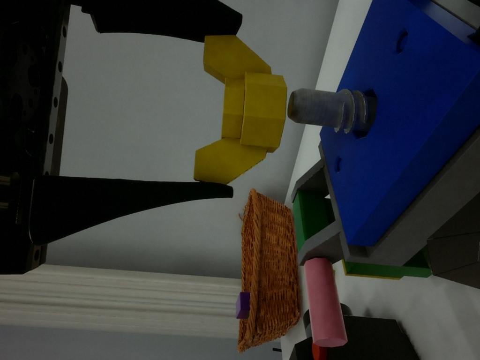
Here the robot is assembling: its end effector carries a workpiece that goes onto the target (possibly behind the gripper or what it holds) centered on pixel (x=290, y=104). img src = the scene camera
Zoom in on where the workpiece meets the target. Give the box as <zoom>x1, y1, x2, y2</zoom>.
<zoom>180, 40, 330, 190</zoom>
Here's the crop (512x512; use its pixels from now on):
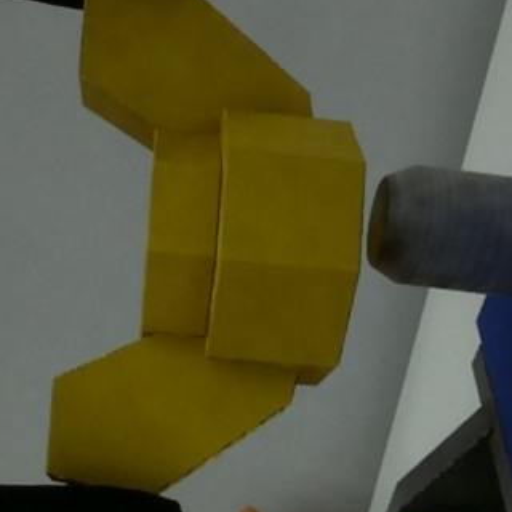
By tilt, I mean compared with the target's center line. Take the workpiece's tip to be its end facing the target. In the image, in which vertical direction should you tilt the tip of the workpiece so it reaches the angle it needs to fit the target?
Down
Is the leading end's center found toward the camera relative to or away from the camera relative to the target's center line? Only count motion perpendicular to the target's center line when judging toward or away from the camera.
Away
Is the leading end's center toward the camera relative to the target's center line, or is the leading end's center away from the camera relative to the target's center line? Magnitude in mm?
Away, 3 mm
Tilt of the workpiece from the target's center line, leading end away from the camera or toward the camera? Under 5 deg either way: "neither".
neither
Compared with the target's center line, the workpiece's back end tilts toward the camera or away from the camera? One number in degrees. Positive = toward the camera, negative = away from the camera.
1.3
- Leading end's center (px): (337, 259)
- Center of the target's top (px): (376, 221)
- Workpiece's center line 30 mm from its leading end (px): (125, 240)
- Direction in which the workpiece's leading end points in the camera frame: [0.99, 0.07, 0.07]
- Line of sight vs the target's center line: 78.7 deg
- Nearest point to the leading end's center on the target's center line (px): (347, 217)
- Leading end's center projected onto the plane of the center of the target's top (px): (365, 263)
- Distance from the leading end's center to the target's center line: 7 mm
